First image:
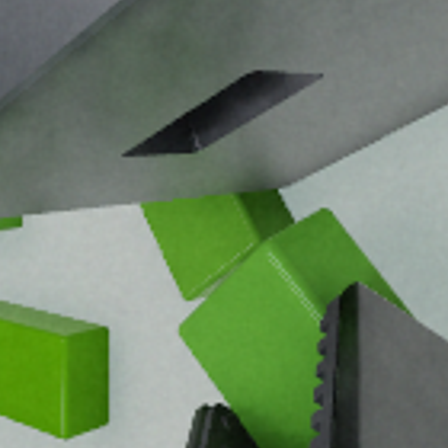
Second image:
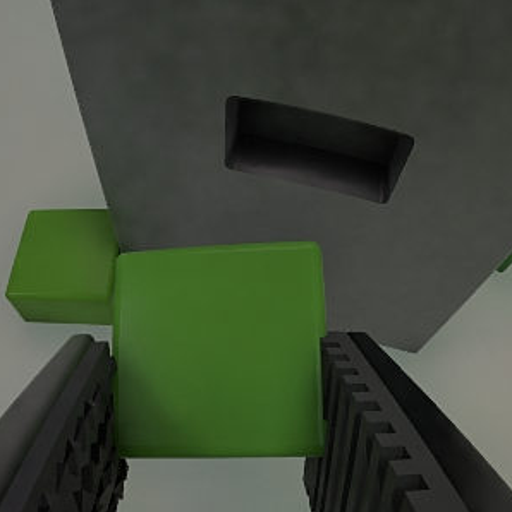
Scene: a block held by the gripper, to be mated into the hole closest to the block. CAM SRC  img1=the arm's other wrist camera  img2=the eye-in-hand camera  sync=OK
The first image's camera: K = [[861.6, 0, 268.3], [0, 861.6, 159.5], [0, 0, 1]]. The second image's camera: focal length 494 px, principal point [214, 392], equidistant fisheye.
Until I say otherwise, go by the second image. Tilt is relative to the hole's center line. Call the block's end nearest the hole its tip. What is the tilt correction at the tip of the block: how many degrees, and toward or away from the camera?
10° away from the camera

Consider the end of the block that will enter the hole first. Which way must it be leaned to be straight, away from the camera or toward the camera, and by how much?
Away from the camera, 10°

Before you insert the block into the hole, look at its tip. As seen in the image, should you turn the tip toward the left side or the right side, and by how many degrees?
The right side, 15 degrees

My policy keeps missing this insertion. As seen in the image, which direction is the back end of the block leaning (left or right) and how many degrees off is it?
Right, 15 degrees

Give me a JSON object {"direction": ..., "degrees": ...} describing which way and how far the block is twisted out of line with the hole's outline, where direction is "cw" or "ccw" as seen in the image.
{"direction": "ccw", "degrees": 7}

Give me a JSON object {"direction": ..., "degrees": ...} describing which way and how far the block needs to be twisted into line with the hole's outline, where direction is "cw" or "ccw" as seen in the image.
{"direction": "cw", "degrees": 7}

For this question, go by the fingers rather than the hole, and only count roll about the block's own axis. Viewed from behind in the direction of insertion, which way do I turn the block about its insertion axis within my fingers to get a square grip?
Clockwise

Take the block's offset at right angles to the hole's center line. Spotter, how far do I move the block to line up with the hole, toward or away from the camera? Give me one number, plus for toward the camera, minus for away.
+6.9 mm

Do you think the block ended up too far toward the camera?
No

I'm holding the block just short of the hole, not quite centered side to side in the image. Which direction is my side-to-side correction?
Rightward.
